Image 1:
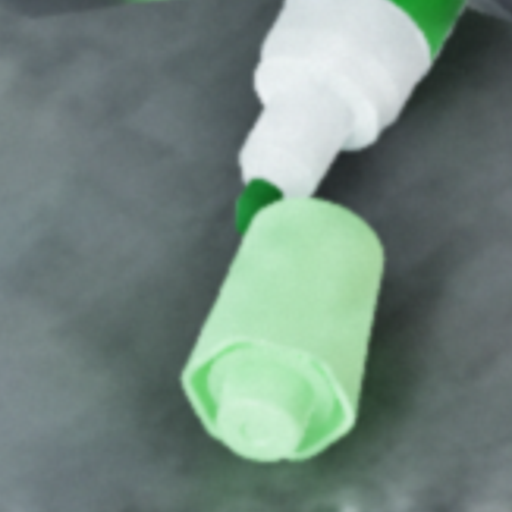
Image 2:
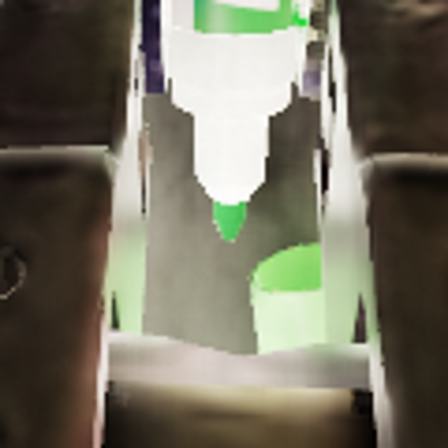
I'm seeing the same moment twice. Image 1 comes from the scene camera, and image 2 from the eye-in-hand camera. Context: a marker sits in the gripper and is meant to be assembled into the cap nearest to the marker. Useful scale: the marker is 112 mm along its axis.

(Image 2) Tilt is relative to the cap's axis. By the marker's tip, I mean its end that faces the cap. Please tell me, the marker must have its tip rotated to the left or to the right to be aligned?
To the right.

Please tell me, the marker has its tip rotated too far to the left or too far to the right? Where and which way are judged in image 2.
Too far to the left.

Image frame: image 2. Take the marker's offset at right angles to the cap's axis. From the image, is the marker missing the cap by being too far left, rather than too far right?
Yes

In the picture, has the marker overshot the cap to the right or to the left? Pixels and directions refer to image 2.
It has overshot to the left.

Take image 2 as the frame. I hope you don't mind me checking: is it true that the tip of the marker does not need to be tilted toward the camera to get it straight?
No

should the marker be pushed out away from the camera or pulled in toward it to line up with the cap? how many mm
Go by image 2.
pulled in toward the camera, 3.8 mm

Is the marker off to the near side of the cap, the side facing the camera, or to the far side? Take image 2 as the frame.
far
